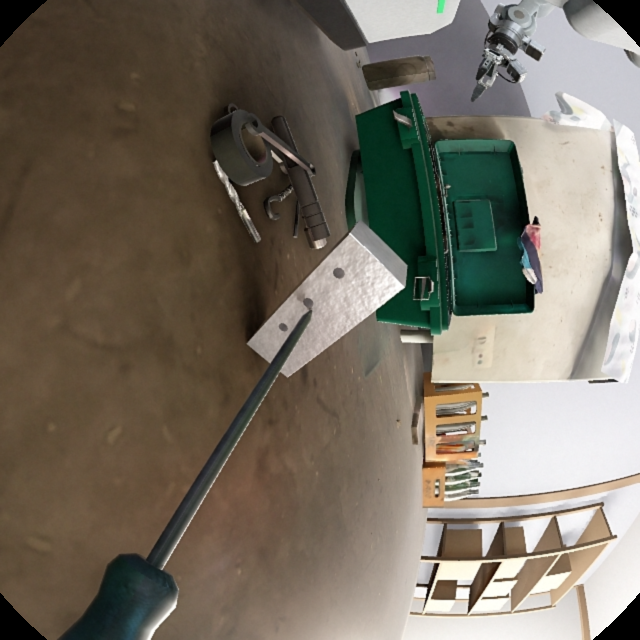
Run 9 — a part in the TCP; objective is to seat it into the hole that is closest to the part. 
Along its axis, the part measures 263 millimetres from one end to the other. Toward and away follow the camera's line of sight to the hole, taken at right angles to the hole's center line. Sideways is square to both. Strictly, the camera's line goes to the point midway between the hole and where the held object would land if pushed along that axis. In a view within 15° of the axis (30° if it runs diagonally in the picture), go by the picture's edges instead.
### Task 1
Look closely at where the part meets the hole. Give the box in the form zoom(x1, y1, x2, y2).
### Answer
zoom(260, 270, 360, 370)
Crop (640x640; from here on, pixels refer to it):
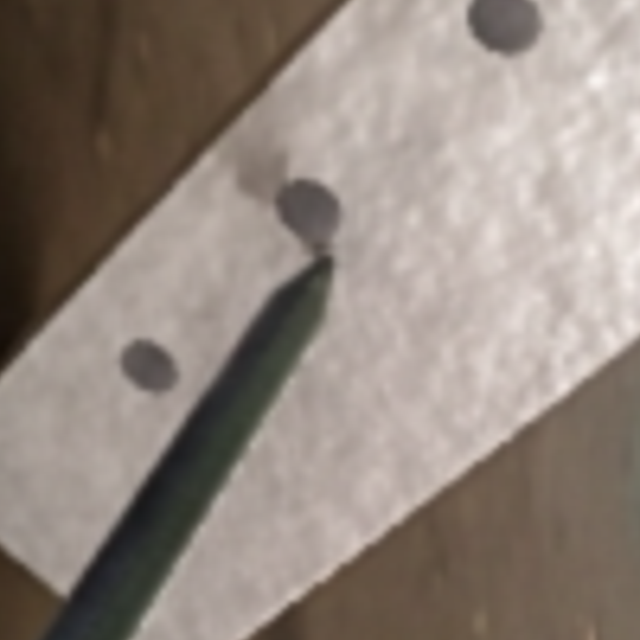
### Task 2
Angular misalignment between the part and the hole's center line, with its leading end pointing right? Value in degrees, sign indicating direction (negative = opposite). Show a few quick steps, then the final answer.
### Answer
Leading end at (326, 263)
30 mm back along its center line: (203, 455)
If it were straight, that would be at (206, 458)
The difference has a component of 3.6 px left
At about 12.42 px/mm, that's 3.6 / 12.42 = 0.3 mm
Its back end leans asin(0.3 / 30) = 1° that way, so its leading end points right
=> 1
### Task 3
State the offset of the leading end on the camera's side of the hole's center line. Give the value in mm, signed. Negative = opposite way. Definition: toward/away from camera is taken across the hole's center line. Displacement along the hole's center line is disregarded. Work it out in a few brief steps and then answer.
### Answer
Leading end at (326, 263), hole at (309, 209)
Gap along the axis ≈ 0.3 mm
Pushed straight in, it lands at (327, 261)
Its miss has a component of 33.8 px away from the camera
Scale that way ≈ 8.63 px/mm
Offset = 33.8 / 8.63 = 3.9 mm
=> -3.9
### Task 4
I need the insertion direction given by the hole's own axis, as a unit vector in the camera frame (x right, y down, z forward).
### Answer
[0.30, -0.54, 0.78]
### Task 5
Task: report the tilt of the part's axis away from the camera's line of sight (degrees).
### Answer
38 degrees
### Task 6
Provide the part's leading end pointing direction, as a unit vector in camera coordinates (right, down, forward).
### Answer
[0.31, -0.54, 0.79]
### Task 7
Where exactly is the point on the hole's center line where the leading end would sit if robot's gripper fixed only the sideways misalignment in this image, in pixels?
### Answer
(307, 211)
